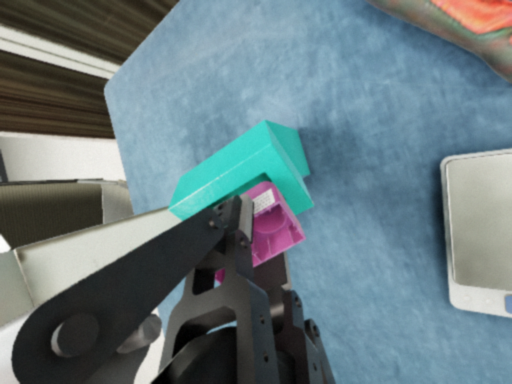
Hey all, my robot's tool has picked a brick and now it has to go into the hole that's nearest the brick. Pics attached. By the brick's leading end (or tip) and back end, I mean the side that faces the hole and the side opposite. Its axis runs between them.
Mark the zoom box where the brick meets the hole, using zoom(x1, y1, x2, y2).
zoom(160, 60, 360, 260)
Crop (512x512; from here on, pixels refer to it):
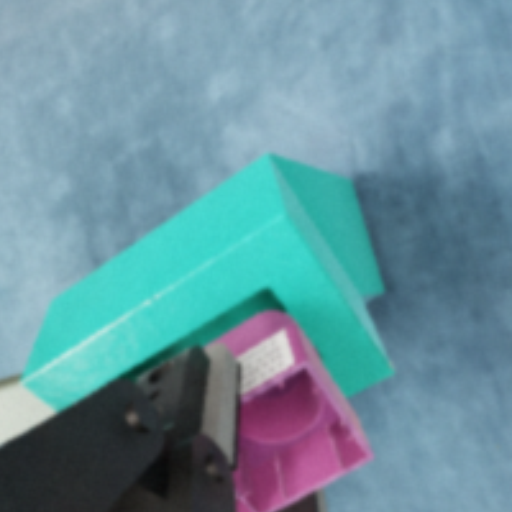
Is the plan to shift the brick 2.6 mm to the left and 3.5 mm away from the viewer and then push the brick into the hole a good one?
Not yet. Swing the brick's back end 10 degrees away from the viewer, pivoting on its leading end. Then make that move, and guide it straight in.
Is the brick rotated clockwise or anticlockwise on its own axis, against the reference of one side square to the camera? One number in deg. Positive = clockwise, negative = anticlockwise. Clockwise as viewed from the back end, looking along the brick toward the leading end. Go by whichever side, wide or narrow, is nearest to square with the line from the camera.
-31
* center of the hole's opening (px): [209, 376]
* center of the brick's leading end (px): [218, 389]
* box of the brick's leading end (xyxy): [105, 298, 331, 469]
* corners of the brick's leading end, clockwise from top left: [105, 407], [281, 298], [331, 371], [164, 469]
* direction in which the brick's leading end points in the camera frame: [-0.08, -0.45, 0.89]
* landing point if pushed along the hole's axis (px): [217, 366]
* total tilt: 10 degrees
